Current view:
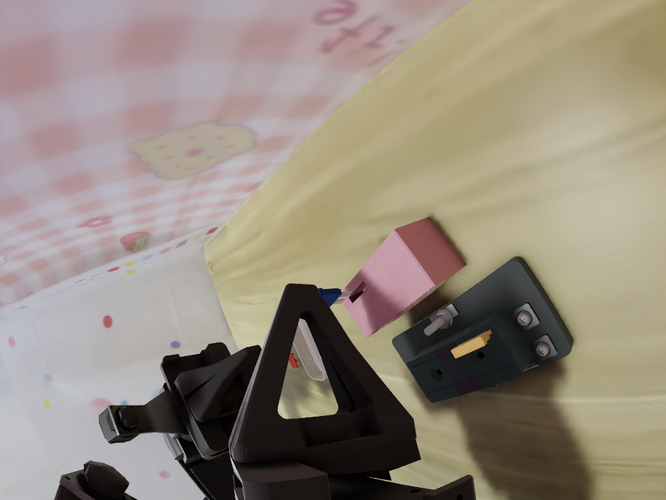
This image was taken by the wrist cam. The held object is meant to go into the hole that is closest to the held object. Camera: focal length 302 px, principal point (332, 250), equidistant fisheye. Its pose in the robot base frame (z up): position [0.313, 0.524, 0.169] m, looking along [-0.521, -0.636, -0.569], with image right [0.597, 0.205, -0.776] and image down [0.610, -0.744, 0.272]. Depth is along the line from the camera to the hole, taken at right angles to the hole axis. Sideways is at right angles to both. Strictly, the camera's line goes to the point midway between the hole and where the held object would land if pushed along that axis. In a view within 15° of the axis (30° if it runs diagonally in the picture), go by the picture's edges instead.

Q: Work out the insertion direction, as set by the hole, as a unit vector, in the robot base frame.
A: [0.00, 0.00, -1.00]

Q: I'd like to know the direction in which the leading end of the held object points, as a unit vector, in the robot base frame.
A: [0.30, -0.09, -0.95]

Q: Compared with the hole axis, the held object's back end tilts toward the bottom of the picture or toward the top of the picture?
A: Up

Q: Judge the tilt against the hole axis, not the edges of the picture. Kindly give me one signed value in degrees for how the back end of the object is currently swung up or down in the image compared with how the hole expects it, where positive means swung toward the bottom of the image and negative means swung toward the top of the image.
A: -18°

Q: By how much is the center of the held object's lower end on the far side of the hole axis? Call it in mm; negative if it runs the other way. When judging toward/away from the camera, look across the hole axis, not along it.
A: -0.5

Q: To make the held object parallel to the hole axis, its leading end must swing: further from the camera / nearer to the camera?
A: Further

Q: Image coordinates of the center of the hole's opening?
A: (357, 292)

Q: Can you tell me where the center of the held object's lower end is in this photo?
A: (346, 297)

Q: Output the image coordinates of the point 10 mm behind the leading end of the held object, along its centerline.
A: (328, 299)

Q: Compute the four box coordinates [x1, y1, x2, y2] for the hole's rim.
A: [348, 280, 367, 303]

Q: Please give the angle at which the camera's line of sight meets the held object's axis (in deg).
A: 62

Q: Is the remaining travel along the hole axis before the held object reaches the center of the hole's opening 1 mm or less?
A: No

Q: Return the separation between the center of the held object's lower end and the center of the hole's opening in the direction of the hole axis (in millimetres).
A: 8.1

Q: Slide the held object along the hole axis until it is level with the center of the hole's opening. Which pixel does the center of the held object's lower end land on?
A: (357, 291)

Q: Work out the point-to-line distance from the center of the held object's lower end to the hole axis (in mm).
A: 0.6
